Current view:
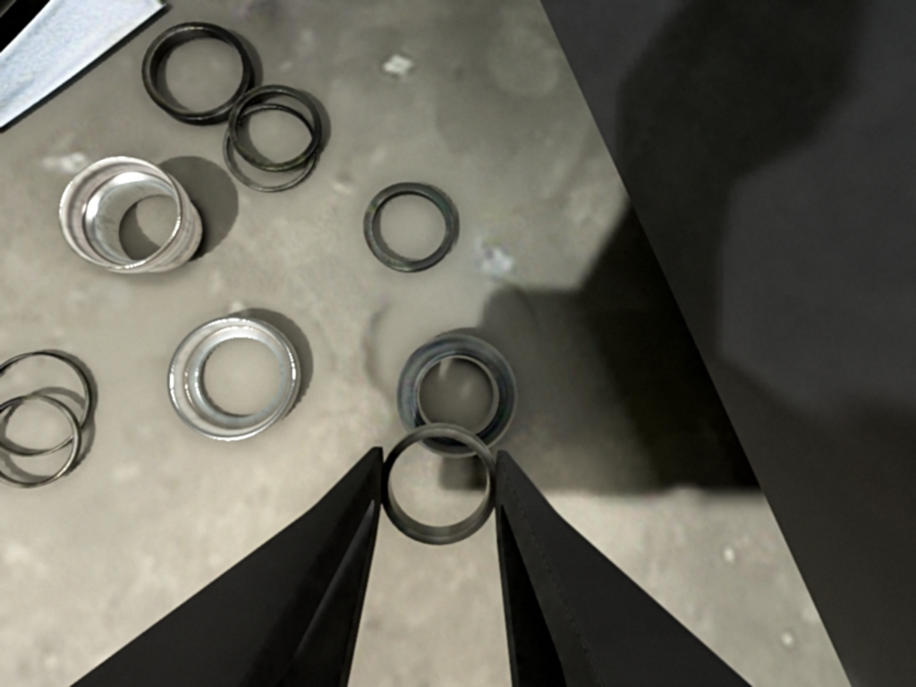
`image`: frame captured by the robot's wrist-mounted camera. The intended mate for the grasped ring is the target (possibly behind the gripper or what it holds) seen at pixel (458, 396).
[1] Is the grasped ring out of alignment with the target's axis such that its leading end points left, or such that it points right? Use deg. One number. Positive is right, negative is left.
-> 2

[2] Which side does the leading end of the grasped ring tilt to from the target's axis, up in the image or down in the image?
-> Up

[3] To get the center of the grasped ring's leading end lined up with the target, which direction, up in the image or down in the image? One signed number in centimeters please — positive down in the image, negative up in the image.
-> -2.40

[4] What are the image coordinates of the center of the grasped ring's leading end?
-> (439, 478)

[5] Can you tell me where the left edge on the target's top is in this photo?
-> (407, 396)

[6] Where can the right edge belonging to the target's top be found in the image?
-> (508, 396)

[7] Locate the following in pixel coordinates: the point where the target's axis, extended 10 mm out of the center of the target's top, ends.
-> (460, 398)

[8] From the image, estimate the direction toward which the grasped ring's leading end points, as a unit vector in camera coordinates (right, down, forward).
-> [-0.02, -0.03, 1.00]

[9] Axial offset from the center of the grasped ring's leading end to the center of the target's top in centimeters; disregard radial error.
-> Can't tell exactly when looking along the axis: roughly 0.70 to 2.10 cm. A look from the side would help.

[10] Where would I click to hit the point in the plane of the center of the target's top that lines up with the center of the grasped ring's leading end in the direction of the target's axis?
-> (439, 464)
